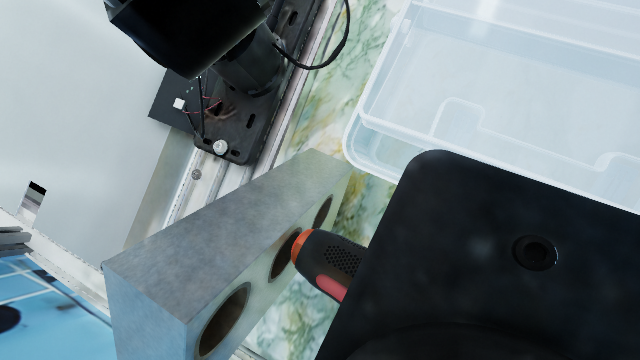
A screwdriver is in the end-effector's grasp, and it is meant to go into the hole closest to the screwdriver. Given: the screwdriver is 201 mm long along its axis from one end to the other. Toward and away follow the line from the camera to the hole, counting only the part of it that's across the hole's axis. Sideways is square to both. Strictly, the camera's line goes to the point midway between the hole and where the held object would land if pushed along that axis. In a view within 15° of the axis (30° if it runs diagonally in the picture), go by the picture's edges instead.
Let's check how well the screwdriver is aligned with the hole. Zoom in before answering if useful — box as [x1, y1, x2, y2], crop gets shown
[250, 170, 390, 310]
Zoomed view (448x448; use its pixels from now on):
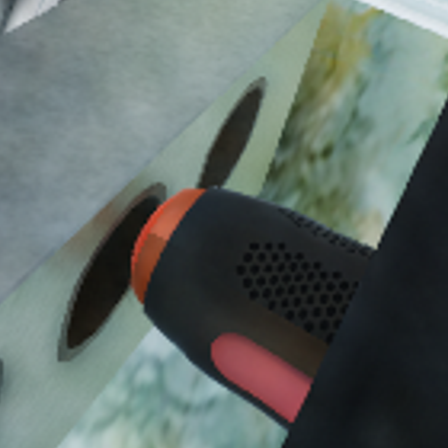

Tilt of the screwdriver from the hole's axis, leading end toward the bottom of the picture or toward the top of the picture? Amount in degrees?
Up, 1 degree

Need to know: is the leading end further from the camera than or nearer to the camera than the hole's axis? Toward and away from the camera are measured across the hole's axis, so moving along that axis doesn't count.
Nearer

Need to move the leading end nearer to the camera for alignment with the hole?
No

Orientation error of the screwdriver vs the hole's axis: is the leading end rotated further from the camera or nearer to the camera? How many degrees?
Further, 1 degree

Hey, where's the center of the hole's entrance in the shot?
(115, 270)

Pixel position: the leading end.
(148, 231)

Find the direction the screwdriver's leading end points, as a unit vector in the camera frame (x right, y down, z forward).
[-0.86, -0.42, 0.28]

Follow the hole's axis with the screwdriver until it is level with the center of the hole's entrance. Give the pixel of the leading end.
(120, 216)

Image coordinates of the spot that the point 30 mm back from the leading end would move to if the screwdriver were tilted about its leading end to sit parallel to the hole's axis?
(310, 321)
